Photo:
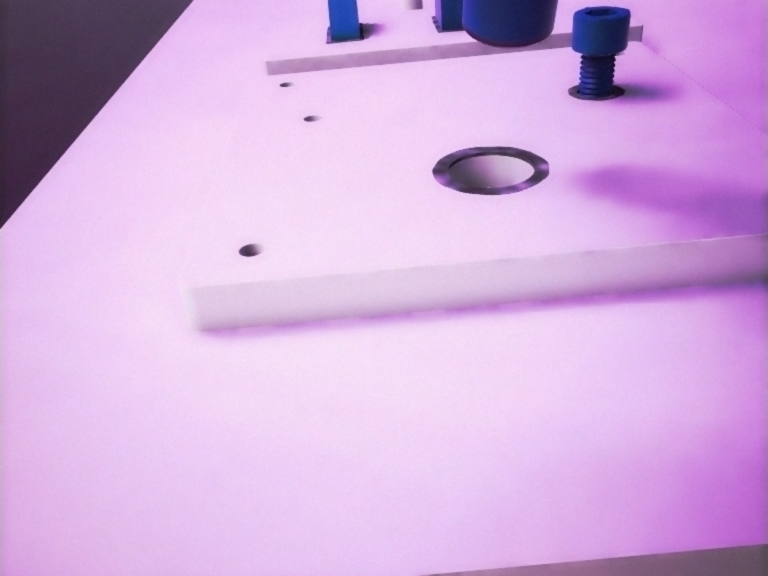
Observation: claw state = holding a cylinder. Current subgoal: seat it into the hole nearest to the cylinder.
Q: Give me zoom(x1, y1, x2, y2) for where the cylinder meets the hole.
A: zoom(360, 0, 620, 260)
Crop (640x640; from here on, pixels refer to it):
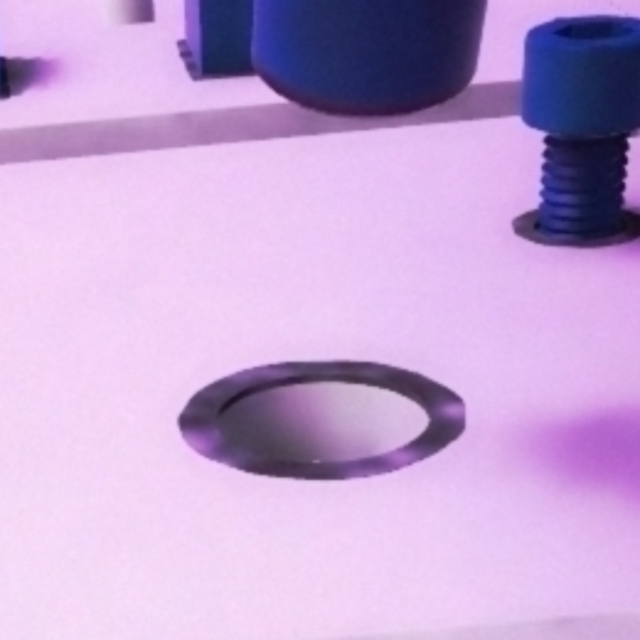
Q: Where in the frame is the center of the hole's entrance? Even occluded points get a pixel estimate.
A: (321, 416)
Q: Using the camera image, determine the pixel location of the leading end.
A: (363, 63)
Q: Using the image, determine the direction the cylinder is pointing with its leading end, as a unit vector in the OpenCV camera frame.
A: [0.03, 0.66, 0.75]
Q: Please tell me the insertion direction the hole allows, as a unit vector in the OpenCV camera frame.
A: [0.08, 0.83, 0.55]
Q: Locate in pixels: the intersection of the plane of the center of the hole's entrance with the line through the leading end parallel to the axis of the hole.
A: (358, 416)
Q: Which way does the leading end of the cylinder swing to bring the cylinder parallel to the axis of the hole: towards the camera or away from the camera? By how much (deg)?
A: 15° towards
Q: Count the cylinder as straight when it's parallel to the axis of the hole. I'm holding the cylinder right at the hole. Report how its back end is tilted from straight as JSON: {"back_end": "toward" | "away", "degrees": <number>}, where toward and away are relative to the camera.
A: {"back_end": "toward", "degrees": 15}
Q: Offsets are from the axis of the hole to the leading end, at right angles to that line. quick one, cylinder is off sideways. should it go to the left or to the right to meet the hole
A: to the left
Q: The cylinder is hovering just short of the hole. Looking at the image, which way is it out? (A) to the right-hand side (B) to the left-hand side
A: A
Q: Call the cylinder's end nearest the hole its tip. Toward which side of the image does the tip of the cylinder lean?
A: Left
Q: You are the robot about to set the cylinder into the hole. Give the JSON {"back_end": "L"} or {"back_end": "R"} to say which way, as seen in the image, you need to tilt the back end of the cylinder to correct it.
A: {"back_end": "L"}
